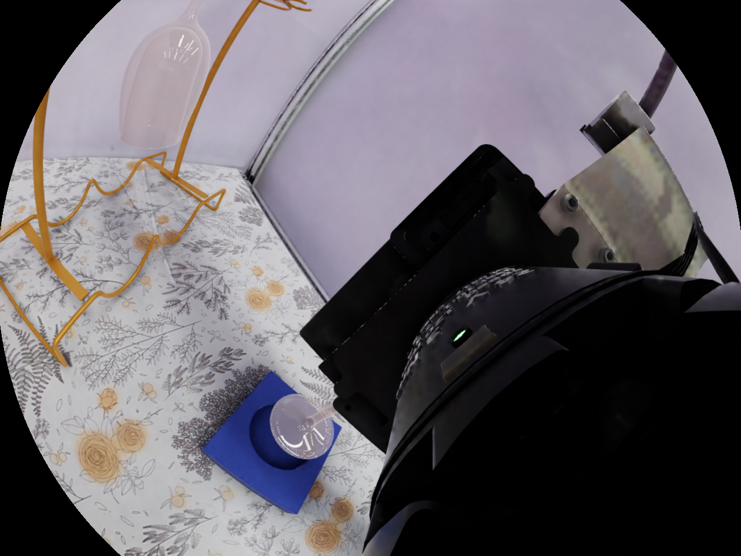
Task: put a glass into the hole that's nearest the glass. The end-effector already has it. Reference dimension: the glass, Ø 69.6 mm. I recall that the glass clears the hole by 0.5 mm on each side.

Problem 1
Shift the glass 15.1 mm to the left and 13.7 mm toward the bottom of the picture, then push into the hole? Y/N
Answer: Yes. It's already straight, so go ahead.
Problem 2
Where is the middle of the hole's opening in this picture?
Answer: (284, 435)
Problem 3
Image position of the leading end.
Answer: (302, 426)
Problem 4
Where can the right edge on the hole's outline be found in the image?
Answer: (316, 444)
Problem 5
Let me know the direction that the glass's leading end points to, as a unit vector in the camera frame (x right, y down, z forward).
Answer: [-0.61, 0.64, 0.46]
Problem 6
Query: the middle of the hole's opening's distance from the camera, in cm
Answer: 26.7 cm
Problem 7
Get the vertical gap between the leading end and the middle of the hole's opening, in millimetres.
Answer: 6.1
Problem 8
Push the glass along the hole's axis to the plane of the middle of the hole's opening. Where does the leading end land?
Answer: (300, 427)
